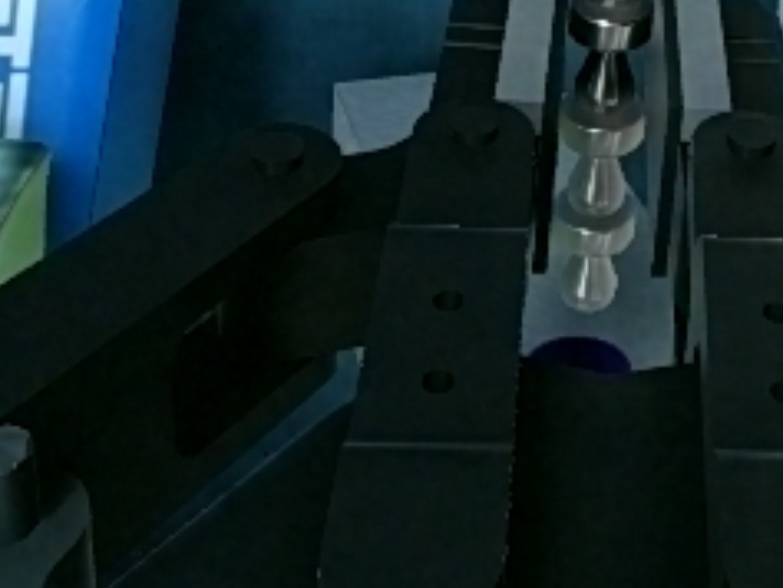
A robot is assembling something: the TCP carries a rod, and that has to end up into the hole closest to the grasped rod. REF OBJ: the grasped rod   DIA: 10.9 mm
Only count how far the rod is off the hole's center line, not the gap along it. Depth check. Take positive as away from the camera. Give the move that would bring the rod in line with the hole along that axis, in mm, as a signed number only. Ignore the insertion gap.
+4
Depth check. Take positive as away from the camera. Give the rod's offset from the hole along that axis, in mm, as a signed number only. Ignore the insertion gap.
-4
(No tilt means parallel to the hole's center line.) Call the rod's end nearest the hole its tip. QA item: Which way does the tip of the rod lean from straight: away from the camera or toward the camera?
The tip leans 7.8° away from the camera.
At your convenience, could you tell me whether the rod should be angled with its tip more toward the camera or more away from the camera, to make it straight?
Toward
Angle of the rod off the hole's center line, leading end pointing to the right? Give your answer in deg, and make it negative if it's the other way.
-0.9
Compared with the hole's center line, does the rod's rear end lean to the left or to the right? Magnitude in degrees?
0.9° right
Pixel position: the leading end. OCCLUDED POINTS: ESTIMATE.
[586, 298]
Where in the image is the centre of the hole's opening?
[577, 368]
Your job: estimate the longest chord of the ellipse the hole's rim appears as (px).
100
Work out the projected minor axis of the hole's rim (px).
62
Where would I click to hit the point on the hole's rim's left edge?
[527, 366]
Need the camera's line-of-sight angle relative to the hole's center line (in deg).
54.3
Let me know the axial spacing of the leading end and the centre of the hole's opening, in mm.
14
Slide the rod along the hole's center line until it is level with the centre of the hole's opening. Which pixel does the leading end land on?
[581, 384]
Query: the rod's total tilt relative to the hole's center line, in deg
7.8
